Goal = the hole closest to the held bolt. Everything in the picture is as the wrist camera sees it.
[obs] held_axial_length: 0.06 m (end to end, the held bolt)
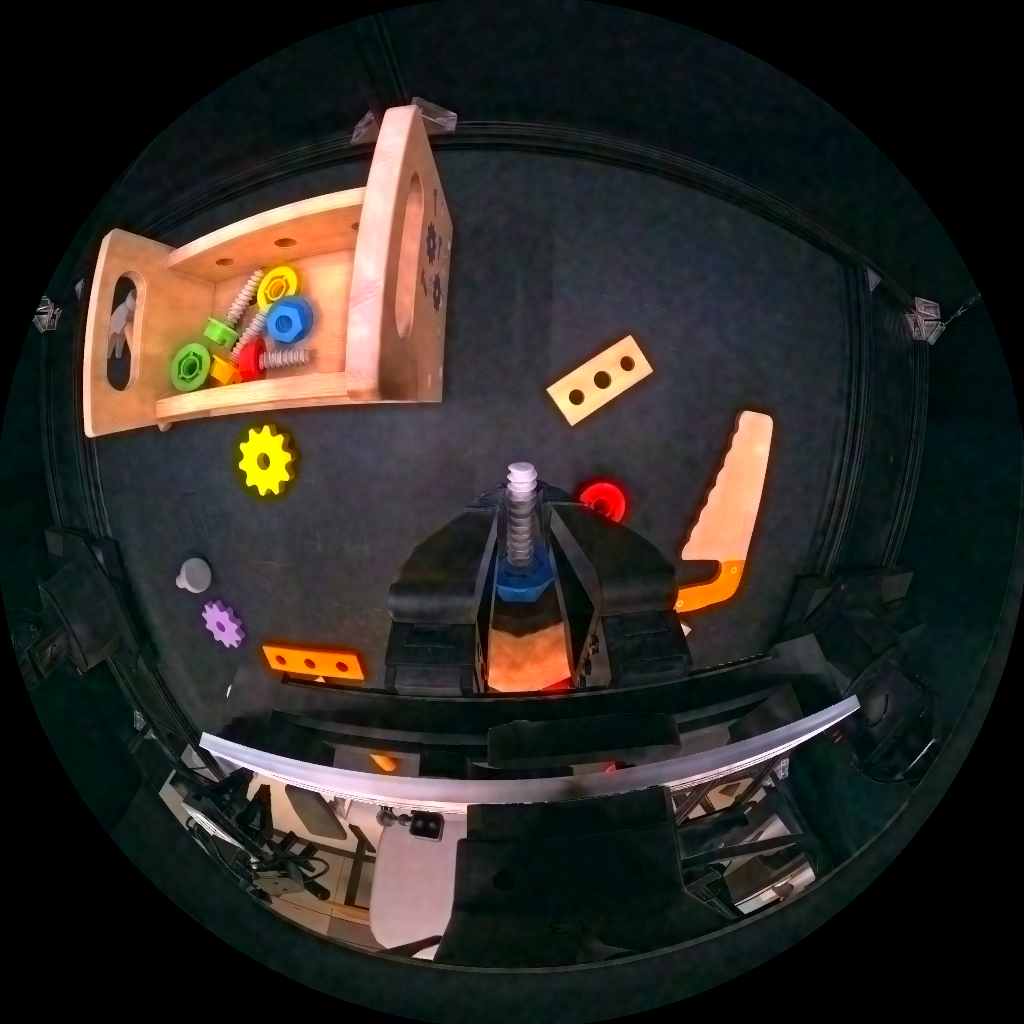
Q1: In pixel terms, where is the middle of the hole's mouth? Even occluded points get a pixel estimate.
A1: (519, 597)

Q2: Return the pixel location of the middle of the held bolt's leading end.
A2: (519, 584)

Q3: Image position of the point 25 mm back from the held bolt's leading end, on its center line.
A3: (520, 541)

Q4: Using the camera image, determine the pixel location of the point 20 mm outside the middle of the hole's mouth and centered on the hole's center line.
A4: (519, 561)

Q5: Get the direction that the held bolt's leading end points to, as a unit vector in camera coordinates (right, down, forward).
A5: [-0.01, 0.86, 0.51]

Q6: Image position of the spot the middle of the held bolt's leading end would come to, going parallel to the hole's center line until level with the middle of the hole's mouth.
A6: (519, 600)

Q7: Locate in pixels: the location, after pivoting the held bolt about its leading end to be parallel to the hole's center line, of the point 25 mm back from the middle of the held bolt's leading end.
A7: (520, 535)

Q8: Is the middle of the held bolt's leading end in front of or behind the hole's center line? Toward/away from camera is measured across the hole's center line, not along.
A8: In front

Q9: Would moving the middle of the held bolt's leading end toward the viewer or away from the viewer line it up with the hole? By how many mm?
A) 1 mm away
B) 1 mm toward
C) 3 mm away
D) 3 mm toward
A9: C

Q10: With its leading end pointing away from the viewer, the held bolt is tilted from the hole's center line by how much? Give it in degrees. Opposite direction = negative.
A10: 13

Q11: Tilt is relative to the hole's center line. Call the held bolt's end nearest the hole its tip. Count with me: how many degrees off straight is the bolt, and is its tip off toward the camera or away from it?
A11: 13 degrees, away from the camera.

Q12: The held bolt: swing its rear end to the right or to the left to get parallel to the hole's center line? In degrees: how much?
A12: 0°
